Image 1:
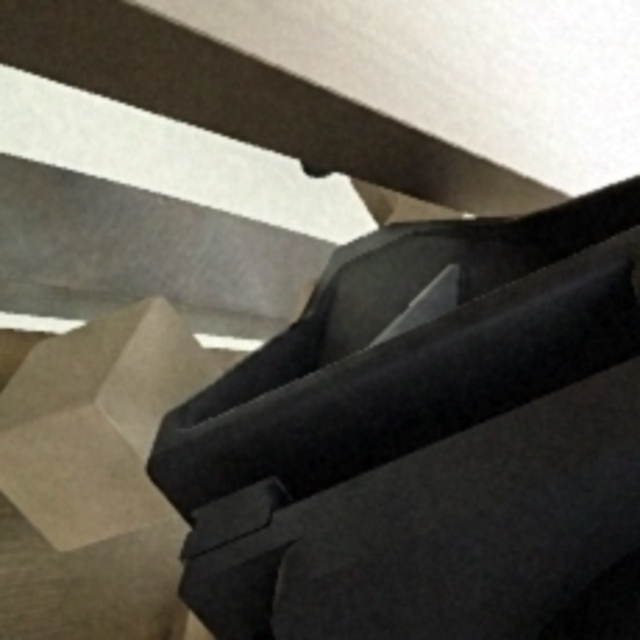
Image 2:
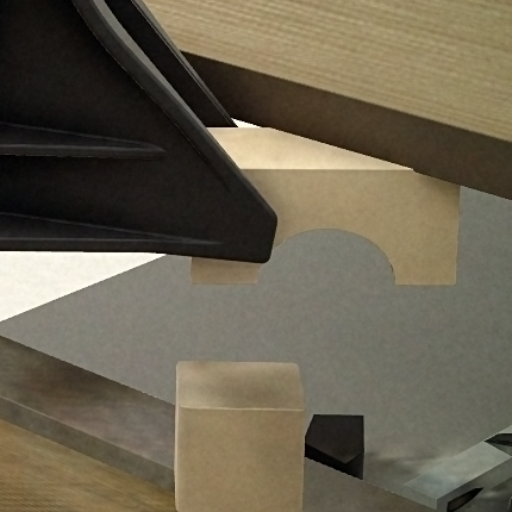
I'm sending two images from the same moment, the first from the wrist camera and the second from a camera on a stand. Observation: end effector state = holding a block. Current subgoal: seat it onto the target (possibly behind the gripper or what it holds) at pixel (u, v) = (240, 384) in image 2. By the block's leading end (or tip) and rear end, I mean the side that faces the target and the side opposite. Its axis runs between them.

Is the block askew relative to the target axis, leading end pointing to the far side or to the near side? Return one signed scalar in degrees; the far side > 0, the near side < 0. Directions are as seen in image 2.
0
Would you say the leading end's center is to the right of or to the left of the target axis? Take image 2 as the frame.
Right
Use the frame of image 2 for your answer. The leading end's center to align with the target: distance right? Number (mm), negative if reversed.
-18
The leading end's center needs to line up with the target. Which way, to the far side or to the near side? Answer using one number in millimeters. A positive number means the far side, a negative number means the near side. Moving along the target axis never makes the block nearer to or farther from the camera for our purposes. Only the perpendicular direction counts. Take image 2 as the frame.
2
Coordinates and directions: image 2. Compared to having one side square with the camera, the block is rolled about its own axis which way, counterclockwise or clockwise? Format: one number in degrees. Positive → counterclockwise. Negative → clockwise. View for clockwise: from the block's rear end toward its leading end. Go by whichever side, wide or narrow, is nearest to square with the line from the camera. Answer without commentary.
4
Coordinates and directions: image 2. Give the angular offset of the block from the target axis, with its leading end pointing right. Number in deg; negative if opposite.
0
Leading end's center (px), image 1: (368, 293)
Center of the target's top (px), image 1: (177, 400)
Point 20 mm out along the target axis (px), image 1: (272, 366)
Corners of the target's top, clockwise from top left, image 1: (160, 287), (247, 400), (196, 520), (94, 400)
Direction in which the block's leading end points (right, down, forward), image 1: [-0.88, 0.32, 0.34]
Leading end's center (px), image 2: (319, 262)
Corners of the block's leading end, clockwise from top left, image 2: (188, 239), (442, 241), (455, 286), (191, 284)
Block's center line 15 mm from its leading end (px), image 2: (321, 203)
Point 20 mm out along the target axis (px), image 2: (242, 308)
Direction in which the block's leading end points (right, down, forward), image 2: [0.00, 0.93, 0.37]
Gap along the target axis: 33 mm
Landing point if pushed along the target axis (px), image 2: (313, 389)
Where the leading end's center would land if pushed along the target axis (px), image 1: (217, 349)
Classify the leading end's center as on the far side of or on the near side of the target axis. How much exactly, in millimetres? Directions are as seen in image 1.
17 mm to the far side
